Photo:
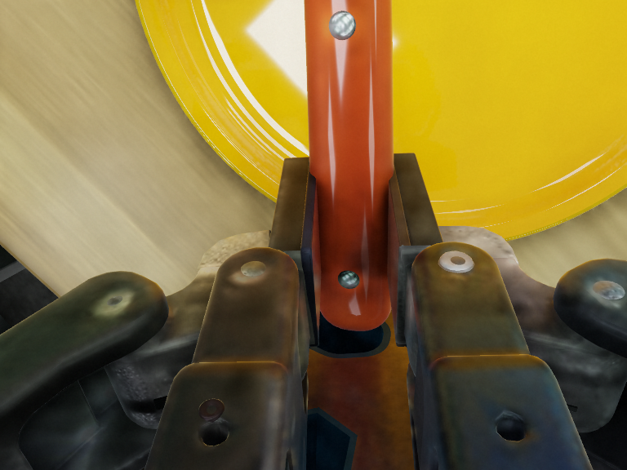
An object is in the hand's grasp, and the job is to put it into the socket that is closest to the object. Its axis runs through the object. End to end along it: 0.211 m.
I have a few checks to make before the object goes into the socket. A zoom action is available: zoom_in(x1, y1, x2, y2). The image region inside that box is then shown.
zoom_in(200, 80, 490, 370)
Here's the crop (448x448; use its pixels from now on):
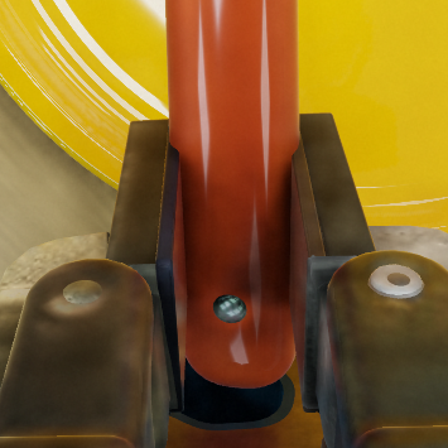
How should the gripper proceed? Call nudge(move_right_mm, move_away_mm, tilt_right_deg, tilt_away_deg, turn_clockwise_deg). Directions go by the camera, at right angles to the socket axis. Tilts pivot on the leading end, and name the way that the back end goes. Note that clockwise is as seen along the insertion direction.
nudge(-3.4, -0.2, 4, 0, 0)
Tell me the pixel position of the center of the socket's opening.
(217, 387)
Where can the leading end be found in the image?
(240, 378)
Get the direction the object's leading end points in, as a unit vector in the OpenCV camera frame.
[0.06, 0.88, 0.47]
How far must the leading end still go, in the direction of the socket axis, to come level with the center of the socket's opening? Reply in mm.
1.7 mm
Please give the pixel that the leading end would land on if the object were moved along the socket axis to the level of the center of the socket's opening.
(240, 387)
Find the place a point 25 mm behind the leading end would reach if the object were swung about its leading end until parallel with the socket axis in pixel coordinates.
(249, 234)
